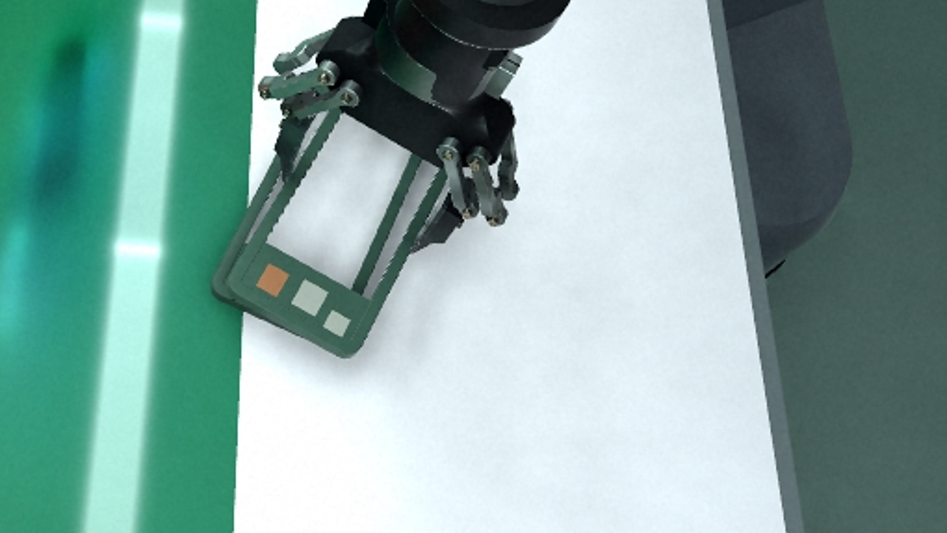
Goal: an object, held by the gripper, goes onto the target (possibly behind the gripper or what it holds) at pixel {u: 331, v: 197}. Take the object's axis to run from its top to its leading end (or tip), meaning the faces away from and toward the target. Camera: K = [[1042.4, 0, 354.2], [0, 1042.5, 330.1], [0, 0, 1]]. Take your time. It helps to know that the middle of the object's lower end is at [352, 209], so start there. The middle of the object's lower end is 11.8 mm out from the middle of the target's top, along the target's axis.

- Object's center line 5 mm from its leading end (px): [355, 204]
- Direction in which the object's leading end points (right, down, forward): [-0.26, 0.37, 0.89]
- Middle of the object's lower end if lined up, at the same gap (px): [334, 186]
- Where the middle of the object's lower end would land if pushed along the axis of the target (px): [348, 219]

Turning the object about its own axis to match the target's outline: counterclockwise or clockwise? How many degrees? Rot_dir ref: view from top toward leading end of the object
Counterclockwise, 3.7°

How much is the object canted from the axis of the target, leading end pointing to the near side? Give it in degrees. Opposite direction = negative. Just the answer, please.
+1.2

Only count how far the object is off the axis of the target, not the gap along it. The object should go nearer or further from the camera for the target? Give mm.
Further, 9.3 mm.

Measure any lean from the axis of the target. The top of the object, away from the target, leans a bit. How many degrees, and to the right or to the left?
3.3° to the right
